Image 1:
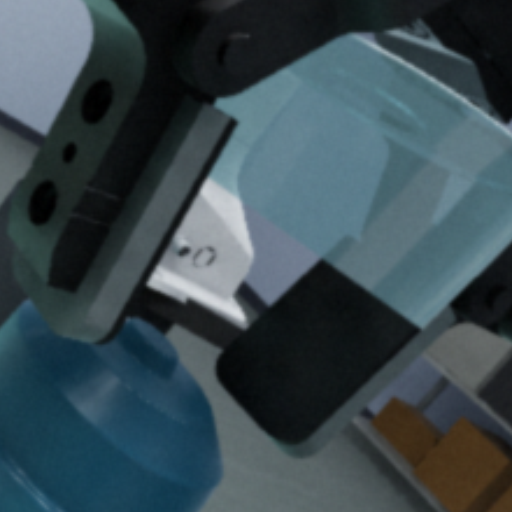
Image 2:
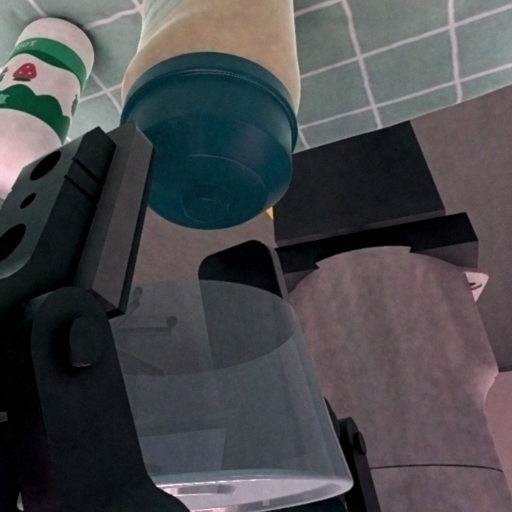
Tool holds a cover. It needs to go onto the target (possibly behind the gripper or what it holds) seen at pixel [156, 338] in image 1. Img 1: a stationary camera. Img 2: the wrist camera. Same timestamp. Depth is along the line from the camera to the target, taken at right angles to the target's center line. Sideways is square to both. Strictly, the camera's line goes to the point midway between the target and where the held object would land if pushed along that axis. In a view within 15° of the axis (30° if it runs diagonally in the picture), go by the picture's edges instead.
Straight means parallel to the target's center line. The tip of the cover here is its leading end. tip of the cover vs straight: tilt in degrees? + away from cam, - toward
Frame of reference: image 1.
-5.0°
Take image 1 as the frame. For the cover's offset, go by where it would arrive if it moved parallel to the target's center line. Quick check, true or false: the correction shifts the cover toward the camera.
False
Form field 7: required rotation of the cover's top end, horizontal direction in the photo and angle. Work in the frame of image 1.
Right, 2.3°
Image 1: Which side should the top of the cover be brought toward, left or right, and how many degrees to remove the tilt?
Right, 2.3°
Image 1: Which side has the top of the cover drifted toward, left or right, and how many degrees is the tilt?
Left, 2.3°
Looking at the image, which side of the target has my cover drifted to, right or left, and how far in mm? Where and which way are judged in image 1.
Right, 3.8 mm
